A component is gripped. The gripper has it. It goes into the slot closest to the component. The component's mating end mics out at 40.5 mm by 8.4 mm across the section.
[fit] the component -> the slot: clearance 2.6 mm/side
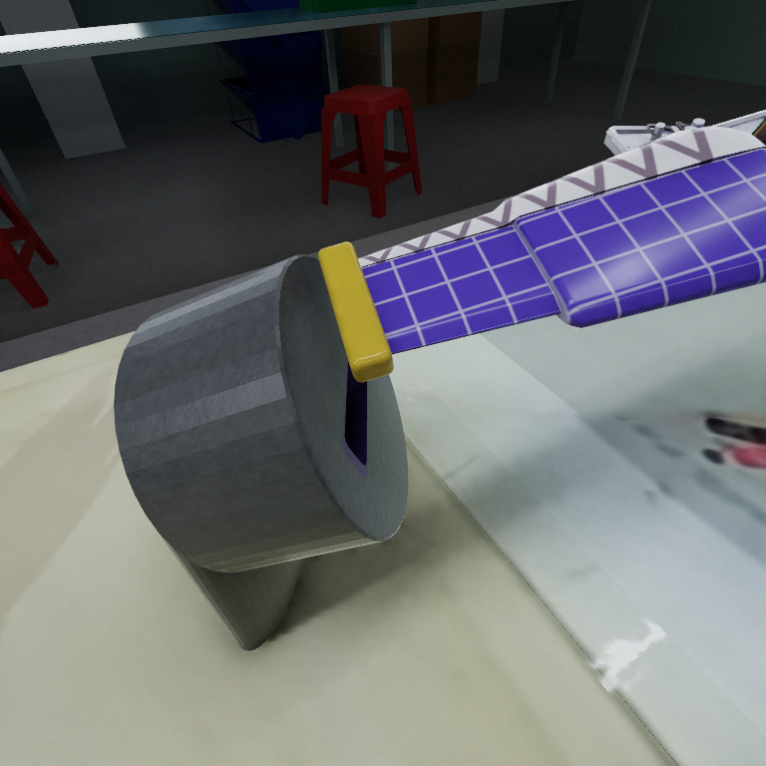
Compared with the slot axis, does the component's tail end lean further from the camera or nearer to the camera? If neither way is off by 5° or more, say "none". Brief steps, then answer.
If it were straight, the component would be seen about 71° from end-on
It's seen about 89° from end-on
Its tail end leans 89 - 71 = 18° further from the camera, so its leading end points nearer to the camera
Answer: further

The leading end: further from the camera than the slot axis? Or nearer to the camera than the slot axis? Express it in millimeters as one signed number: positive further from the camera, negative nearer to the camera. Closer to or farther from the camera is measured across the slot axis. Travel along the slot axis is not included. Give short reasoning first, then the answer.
Leading end at x=334, y=313, slot at x=357, y=392
Gap along the axis ≈ 7.4 mm
Pushed straight in, it lands at x=309, y=323
Its miss has a component of 23.0 px nearer to the camera
Scale that way ≈ 1.27 px/mm
Offset = 23.0 / 1.27 = 18.1 mm
Answer: -18.1

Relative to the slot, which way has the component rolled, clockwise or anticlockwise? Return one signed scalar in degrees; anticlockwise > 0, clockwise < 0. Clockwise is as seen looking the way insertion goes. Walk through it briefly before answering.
Across its leading end, its midline runs from x=318, y=259 to x=353, y=378
Matched to the slot, that would run from x=324, y=274 to x=348, y=363
So it's rolled about 15° anticlockwise
Answer: 15
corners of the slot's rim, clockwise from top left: x=349, y=327, x=367, y=355, x=366, y=469, x=344, y=442
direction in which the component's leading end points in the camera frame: [-0.95, 0.30, -0.03]
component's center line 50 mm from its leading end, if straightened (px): x=534, y=240
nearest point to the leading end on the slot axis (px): x=380, y=385
